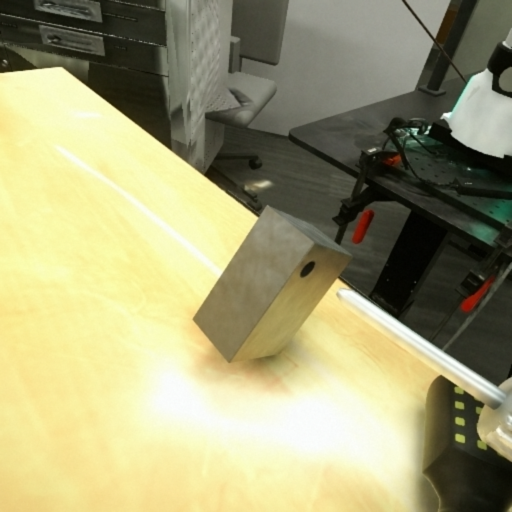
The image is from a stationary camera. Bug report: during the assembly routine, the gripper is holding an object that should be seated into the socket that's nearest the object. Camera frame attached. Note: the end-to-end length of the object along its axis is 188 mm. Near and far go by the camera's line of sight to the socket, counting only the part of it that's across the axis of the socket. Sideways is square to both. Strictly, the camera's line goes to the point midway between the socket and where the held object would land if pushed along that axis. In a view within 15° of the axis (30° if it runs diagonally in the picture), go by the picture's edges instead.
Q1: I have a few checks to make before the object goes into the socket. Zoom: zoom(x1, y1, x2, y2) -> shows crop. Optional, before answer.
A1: zoom(270, 230, 430, 390)
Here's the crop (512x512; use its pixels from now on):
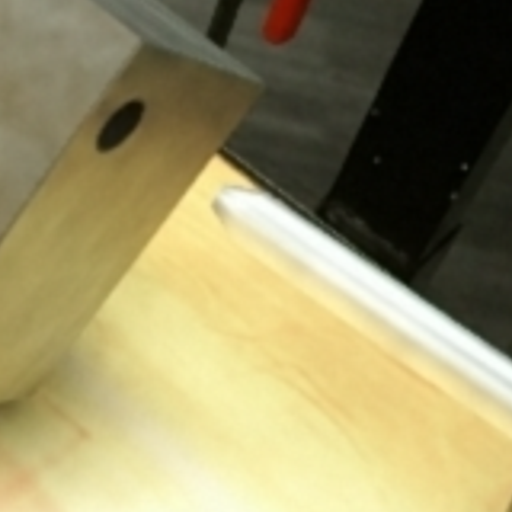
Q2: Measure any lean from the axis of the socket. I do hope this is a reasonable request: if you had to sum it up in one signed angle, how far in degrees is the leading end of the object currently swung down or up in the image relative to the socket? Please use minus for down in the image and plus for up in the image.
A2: -5°
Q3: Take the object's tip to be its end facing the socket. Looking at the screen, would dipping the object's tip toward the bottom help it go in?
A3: No
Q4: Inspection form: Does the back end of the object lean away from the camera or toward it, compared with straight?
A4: The back end leans 10° away from the camera.
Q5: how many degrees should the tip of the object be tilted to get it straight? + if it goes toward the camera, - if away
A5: -10°
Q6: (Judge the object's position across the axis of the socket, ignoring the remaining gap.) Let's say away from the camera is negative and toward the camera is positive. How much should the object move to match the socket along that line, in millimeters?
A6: -3.1 mm
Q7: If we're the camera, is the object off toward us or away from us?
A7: toward us
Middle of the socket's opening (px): (121, 125)
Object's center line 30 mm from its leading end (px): (466, 369)
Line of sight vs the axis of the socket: 67°
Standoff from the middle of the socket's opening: 15.4 mm
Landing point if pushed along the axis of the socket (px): (119, 111)
